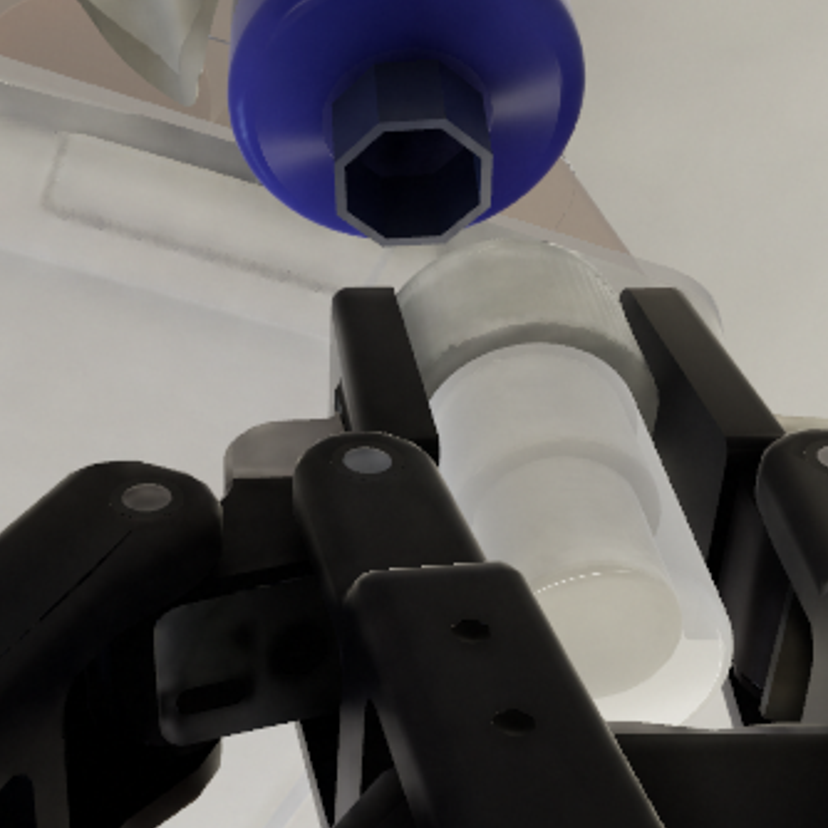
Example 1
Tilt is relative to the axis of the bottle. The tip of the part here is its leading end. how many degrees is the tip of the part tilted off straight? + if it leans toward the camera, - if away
-11°

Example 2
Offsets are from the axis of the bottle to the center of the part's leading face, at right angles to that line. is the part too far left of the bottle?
no

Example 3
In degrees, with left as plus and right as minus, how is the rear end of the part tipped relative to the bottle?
-4°

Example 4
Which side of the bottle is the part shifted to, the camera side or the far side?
The camera side, 3.9 mm.
